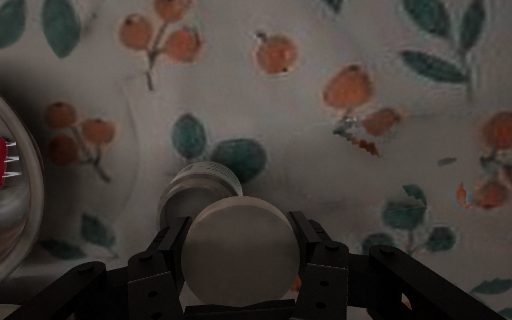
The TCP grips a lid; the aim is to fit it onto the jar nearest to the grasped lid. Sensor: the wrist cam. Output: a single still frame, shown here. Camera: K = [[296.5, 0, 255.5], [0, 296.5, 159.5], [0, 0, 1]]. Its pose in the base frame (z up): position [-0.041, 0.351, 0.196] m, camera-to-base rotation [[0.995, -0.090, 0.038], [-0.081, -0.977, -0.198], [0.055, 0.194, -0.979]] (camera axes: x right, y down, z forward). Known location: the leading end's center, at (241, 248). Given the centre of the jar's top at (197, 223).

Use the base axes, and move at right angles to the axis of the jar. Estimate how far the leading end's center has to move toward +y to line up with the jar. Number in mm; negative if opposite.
6.4
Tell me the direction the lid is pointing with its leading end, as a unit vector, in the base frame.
[0.00, 0.00, -1.00]
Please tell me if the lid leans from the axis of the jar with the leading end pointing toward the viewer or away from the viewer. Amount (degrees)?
0 deg
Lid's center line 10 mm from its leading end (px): (241, 259)
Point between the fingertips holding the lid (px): (240, 234)
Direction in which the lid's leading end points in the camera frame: [-0.05, -0.20, 0.98]
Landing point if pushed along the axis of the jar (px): (240, 230)
